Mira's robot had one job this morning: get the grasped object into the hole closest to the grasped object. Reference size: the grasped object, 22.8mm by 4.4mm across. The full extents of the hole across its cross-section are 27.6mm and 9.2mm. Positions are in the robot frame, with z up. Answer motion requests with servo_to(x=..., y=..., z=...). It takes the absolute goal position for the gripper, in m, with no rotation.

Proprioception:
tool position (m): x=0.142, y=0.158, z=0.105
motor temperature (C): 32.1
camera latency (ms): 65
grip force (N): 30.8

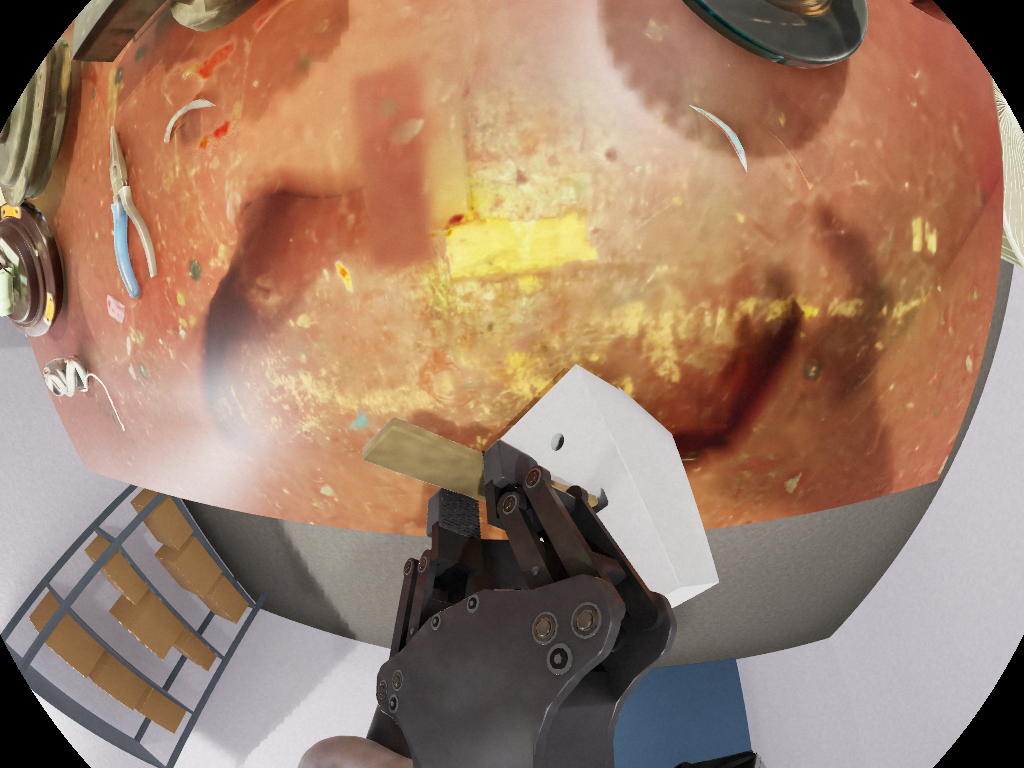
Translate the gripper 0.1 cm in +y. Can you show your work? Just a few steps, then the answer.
Now at x=0.142, y=0.158, z=0.105
Move by x=0.000, y=0.001, z=0.000
x: 0.142 + 0.000 = 0.142
y: 0.158 + 0.001 = 0.159
z: 0.105 + 0.000 = 0.105
So: servo_to(x=0.142, y=0.159, z=0.105)
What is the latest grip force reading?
30.8 N
